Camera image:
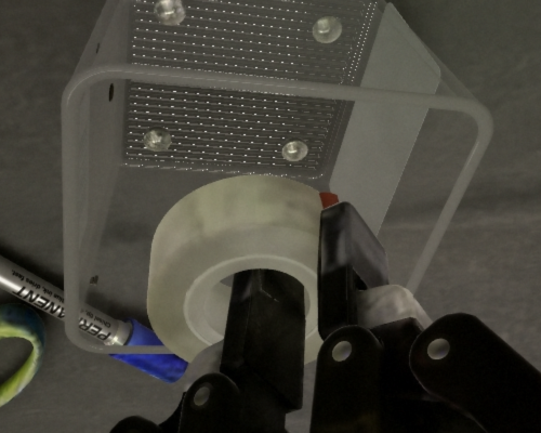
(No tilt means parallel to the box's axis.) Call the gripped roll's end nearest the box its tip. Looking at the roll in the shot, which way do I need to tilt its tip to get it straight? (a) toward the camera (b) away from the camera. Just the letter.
a
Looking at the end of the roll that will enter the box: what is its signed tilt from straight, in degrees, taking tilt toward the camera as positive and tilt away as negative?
-5°
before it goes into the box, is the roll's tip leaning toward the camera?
no
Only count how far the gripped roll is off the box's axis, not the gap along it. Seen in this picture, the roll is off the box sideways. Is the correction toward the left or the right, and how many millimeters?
Toward the right, 2 mm
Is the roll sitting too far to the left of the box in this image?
Yes
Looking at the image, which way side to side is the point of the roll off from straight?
Right
